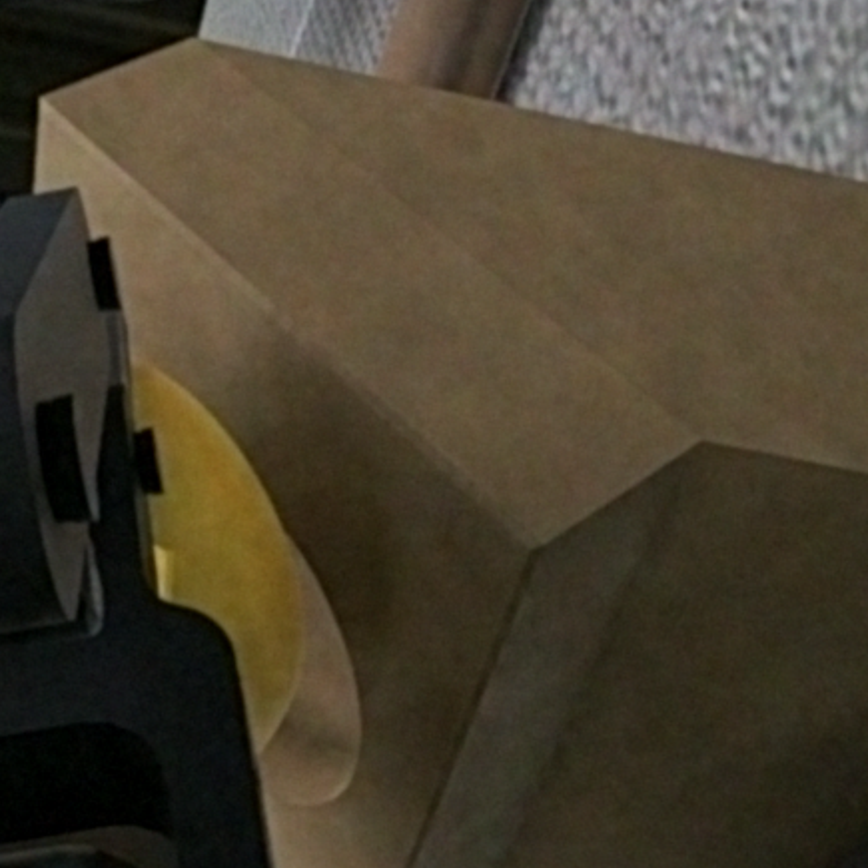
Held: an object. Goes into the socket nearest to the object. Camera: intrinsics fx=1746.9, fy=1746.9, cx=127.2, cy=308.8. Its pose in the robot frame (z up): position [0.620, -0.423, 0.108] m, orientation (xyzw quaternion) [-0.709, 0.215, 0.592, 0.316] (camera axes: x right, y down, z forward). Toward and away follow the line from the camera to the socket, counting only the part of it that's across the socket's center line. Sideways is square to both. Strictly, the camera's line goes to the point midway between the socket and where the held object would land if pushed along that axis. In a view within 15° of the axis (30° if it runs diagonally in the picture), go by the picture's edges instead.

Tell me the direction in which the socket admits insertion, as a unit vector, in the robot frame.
[0.07, 0.67, -0.74]
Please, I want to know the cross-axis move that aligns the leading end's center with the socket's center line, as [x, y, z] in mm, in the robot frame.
[-24.6, 0.8, -1.6]
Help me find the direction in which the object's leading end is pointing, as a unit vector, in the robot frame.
[0.08, 0.67, -0.74]
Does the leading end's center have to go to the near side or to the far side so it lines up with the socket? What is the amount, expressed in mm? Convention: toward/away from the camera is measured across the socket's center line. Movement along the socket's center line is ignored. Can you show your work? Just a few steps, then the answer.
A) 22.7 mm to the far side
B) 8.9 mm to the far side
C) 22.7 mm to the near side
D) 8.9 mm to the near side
Leading end at [190, 519], socket at [211, 614]
Gap along the axis ≈ 8.3 mm
Pushed straight in, it lands at [252, 484]
Its miss has a component of 101.0 px to the near side
Scale that way ≈ 4.45 px/mm
Offset = 101.0 / 4.45 = 22.7 mm
So: A
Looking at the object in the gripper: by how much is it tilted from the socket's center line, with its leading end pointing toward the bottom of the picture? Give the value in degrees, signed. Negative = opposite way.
0
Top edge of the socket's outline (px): [105, 430]
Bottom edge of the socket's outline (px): [320, 804]
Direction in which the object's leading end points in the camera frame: [0.79, -0.38, 0.48]
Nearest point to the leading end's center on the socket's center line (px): [153, 648]
